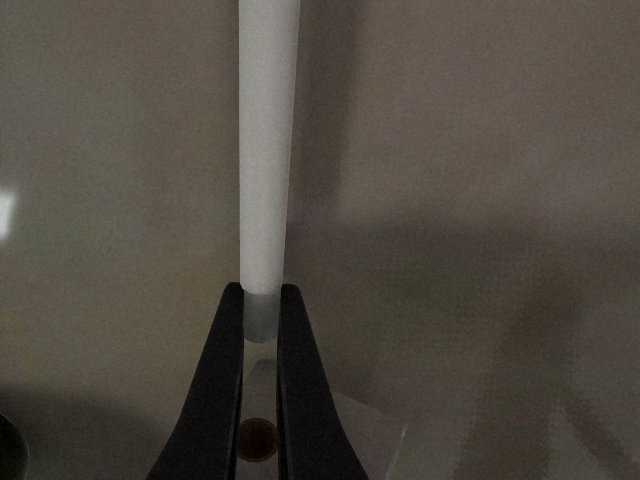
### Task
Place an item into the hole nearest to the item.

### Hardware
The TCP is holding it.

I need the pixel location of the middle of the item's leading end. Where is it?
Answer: (259, 329)

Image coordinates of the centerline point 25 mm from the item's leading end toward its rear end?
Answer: (262, 241)

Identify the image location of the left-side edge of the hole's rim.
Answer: (235, 439)

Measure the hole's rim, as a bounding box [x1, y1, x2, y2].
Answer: [235, 421, 276, 458]

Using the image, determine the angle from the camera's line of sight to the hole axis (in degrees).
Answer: 29

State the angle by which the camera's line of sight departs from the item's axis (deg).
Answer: 38

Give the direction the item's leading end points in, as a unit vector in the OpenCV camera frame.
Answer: [-0.08, 0.72, 0.69]

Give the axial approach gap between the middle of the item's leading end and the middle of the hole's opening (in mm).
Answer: 38.5

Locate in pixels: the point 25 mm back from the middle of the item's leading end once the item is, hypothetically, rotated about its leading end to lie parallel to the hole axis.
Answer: (261, 241)

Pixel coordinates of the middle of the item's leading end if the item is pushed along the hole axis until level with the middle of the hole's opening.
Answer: (258, 427)

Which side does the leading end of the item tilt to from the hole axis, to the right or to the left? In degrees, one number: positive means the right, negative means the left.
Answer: -1

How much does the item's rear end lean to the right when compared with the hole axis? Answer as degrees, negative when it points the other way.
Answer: +1

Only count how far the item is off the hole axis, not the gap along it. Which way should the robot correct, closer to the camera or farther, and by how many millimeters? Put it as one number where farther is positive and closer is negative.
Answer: -3.2 mm

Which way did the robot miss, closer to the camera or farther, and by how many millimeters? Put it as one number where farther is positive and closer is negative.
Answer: +3.2 mm
